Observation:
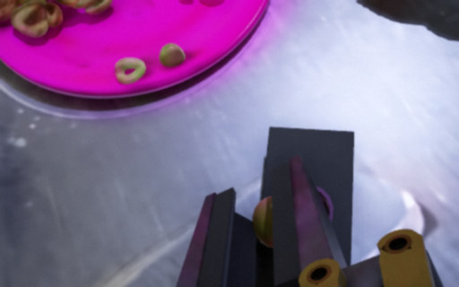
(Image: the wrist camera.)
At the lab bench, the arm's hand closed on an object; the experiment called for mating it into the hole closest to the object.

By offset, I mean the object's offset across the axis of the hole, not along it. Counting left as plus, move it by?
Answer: -13 mm

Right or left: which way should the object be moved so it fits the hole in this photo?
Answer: right

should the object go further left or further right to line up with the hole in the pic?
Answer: further right

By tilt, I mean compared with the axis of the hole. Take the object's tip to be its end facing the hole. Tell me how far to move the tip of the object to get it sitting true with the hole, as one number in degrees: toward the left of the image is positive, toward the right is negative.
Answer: 5°

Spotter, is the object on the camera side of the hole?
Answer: Yes
